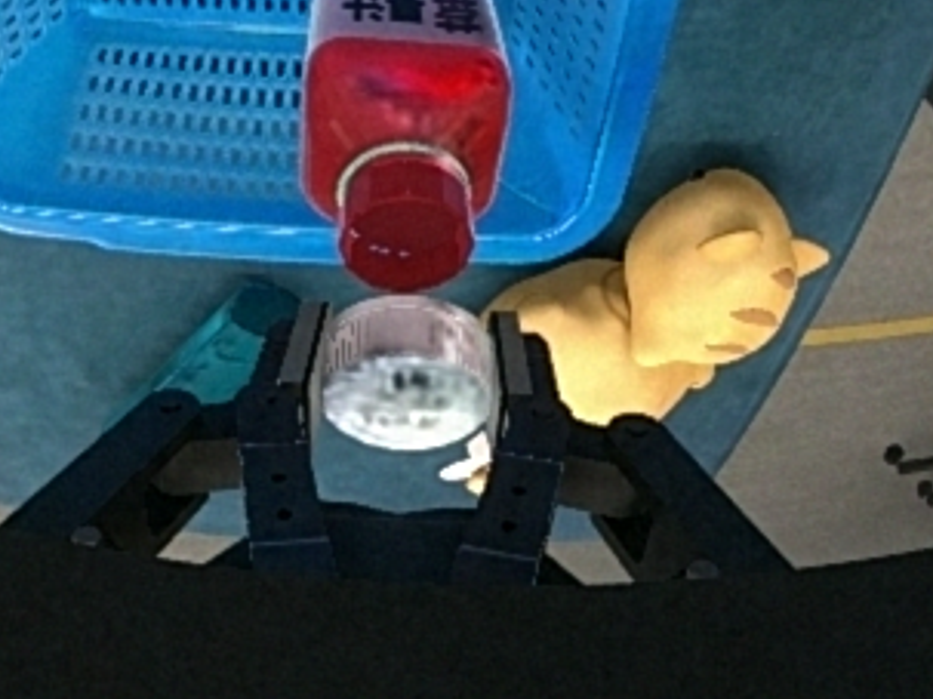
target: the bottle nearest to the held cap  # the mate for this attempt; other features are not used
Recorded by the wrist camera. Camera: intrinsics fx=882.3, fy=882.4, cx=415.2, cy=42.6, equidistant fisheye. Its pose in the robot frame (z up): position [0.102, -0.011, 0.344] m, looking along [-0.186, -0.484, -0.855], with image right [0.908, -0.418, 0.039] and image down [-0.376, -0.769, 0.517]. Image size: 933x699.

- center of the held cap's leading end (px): (407, 350)
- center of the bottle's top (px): (406, 246)
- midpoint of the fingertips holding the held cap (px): (407, 350)
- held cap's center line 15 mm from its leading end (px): (405, 401)
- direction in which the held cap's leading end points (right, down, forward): [0.03, -0.53, 0.85]
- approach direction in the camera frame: [-0.04, -0.52, 0.86]
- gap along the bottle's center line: 2.30 cm
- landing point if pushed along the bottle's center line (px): (404, 281)
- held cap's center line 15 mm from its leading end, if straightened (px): (409, 400)
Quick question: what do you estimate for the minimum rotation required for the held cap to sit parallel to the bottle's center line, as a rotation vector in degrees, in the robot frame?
[1, 4, 0]
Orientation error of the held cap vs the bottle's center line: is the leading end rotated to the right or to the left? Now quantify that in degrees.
right, 4°
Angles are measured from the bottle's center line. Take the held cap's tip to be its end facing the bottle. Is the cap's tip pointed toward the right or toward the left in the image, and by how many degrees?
Toward the right, 4°
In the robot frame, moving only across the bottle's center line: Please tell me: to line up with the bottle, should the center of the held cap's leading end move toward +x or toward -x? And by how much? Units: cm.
+x, 0.58 cm
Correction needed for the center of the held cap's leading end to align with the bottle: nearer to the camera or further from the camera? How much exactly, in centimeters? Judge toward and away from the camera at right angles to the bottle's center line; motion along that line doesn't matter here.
nearer, 1.25 cm
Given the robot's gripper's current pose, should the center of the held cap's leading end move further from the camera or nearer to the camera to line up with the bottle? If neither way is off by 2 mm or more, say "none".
nearer
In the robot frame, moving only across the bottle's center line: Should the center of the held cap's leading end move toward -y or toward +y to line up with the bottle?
+y
